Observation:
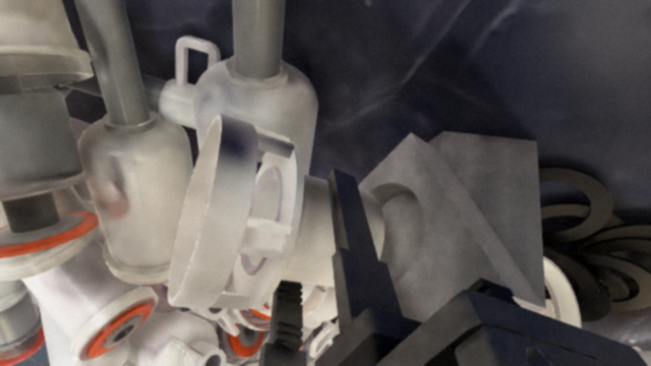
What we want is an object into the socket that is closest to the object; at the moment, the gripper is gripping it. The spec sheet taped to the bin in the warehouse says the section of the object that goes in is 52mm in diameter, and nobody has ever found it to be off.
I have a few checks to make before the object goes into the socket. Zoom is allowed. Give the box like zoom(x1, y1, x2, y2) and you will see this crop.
zoom(140, 46, 460, 366)
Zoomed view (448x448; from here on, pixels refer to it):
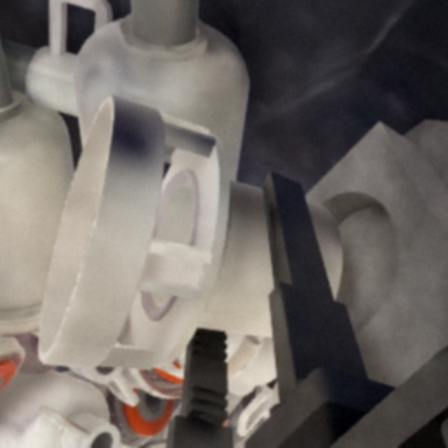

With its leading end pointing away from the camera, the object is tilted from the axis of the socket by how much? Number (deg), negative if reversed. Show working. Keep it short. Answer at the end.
If it were straight, the object would be seen about 51° from end-on
It's seen about 58° from end-on
Its rear end leans 58 - 51 = 7° away from the camera, so its leading end points toward the camera
So: -7

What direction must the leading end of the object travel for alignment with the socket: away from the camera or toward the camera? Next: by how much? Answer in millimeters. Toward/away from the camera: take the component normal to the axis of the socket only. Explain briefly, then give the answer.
Leading end at (301, 270), socket at (334, 263)
Gap along the axis ≈ 6.7 mm
Pushed straight in, it lands at (313, 274)
Its miss has a component of 15.0 px away from the camera
Scale that way ≈ 1.76 px/mm
Offset = 15.0 / 1.76 = 8.5 mm
So: toward, 8.5 mm
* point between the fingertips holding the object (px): (242, 243)
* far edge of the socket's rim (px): (290, 248)
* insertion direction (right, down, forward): [0.78, 0.35, 0.52]
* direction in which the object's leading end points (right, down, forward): [0.87, 0.24, 0.43]
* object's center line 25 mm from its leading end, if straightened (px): (249, 251)
